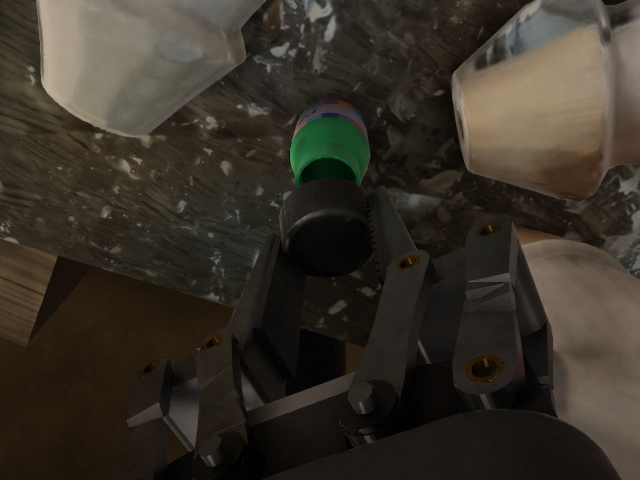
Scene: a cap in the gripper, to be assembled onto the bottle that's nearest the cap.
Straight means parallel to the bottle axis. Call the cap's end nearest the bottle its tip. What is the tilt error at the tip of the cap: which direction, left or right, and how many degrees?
Left, 9°
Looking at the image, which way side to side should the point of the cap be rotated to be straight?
Right
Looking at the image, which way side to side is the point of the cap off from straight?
Left
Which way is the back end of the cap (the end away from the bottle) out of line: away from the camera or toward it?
Away from the camera
